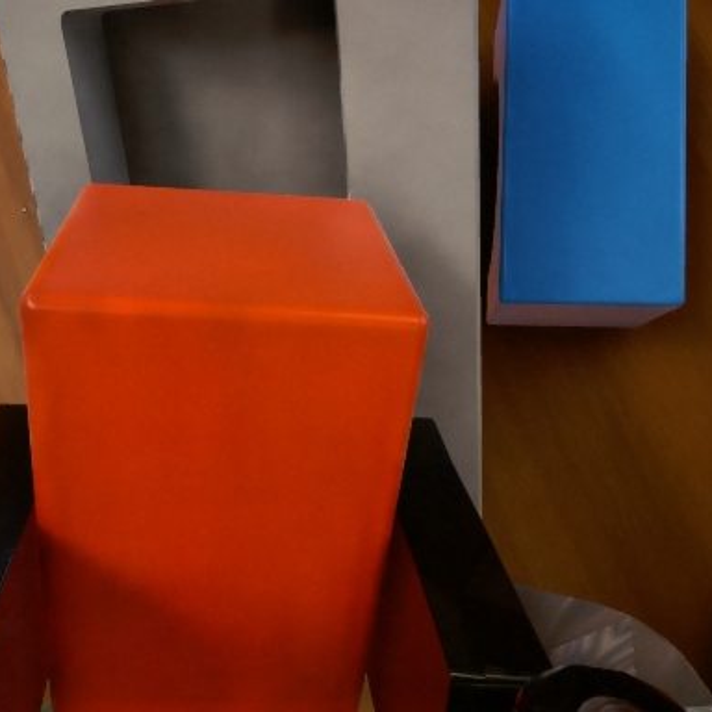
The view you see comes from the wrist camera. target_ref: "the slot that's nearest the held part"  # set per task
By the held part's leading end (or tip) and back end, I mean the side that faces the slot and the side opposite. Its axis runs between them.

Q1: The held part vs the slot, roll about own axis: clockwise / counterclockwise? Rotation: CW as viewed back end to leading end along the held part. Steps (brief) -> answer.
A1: Across its leading end, its midline runs from (92, 430) to (338, 440)
Matched to the slot, that would run from (95, 449) to (339, 421)
So it's rolled about 10° clockwise
So: Clockwise
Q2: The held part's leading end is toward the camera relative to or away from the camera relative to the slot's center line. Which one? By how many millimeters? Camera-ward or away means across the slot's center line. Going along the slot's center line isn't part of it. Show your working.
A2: Leading end at (216, 435), slot at (230, 267)
Gap along the axis ≈ 9.8 mm
Pushed straight in, it lands at (226, 399)
Its miss has a component of 127.8 px away from the camera
Scale that way ≈ 7.33 px/mm
Offset = 127.8 / 7.33 = 17.4 mm
So: Away, 17.4 mm
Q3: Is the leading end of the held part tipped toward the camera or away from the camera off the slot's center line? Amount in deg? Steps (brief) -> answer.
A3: If it were straight, the held part would be seen about 30° from end-on
It's seen about 33° from end-on
Its back end leans 33 - 30 = 3° away from the camera, so its leading end points toward the camera
So: Toward, 3°
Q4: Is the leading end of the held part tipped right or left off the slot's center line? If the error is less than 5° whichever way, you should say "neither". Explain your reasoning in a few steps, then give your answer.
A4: Leading end at (216, 435)
20 mm back along its center line: (212, 548)
If it were straight, that would be at (191, 536)
The difference has a component of 24.0 px right
At about 10.34 px/mm, that's 24.0 / 10.34 = 2.3 mm
Its back end leans asin(2.3 / 20) = 7° that way, so its leading end points left
So: Left
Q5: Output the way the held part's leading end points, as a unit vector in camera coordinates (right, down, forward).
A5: [-0.05, -0.46, 0.89]
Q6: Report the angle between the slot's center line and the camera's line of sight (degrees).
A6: 18°
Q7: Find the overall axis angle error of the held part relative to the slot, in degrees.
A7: 7°
